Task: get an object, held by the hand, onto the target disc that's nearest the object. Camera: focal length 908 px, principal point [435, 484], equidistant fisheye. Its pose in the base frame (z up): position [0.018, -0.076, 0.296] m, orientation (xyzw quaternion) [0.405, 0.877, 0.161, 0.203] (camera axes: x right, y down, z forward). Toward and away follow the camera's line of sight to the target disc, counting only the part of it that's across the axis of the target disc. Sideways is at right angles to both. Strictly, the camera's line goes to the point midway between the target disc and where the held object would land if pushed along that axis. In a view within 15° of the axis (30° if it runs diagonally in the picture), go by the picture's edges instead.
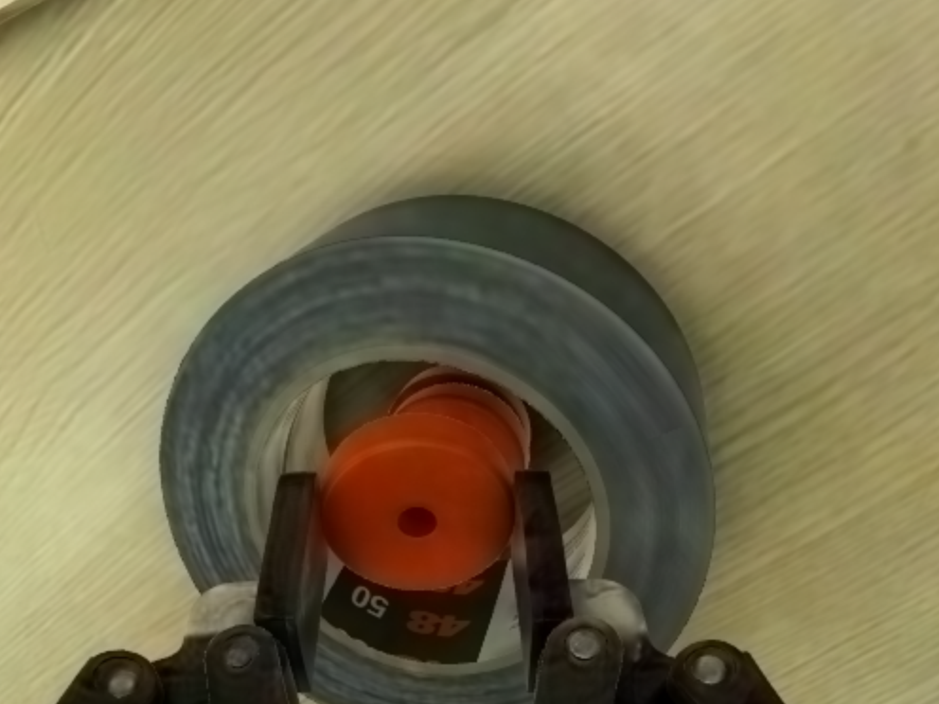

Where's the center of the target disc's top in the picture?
[449, 466]
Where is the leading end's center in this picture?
[417, 489]
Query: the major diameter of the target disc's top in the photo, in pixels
149
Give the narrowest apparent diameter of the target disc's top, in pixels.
131
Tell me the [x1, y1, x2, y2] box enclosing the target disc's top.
[378, 397, 523, 530]
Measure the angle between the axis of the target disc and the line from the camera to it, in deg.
29
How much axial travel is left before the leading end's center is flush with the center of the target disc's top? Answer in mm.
40.1 mm
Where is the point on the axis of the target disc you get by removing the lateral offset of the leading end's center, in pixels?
[407, 551]
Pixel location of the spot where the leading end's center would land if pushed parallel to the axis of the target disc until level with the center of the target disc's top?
[458, 411]
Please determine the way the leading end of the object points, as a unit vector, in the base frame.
[0.00, -0.29, -0.96]
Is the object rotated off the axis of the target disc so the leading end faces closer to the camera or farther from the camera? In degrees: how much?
4 deg closer
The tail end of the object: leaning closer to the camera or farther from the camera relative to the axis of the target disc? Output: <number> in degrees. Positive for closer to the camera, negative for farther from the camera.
-4
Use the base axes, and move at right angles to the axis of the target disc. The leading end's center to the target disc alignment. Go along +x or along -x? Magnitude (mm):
12.9 mm +x
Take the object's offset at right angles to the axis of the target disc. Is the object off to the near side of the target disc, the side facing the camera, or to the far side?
near
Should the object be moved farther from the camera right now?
Yes
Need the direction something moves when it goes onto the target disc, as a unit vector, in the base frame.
[0.00, 0.00, -1.00]
